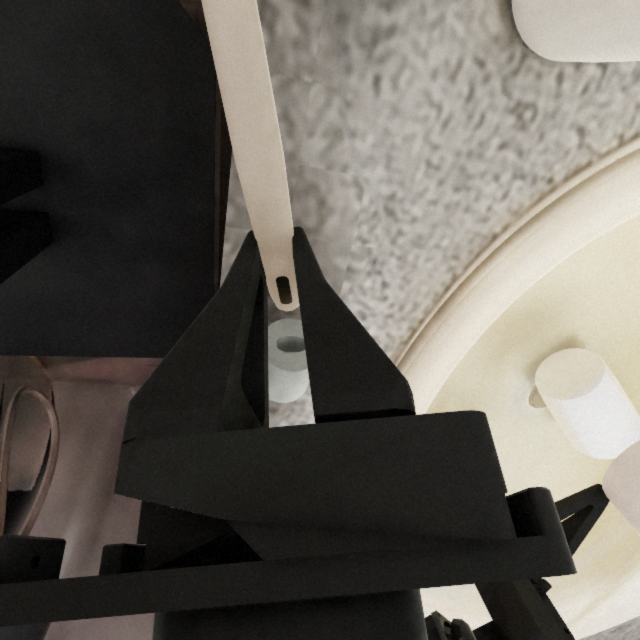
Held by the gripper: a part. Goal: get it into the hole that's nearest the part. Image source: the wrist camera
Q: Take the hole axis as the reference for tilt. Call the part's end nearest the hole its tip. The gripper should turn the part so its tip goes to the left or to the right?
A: So the tip goes to the left.
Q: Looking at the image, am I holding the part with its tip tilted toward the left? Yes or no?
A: No
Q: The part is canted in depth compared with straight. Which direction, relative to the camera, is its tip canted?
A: Away from the camera
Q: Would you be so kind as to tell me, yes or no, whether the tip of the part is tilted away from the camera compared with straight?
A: Yes
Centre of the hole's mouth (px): [291, 344]
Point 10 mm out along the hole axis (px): [294, 332]
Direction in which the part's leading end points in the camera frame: [0.04, 0.51, 0.86]
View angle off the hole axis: 30.3 degrees
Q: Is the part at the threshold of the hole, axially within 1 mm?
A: No
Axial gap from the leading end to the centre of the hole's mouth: 25 mm
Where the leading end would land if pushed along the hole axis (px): [281, 338]
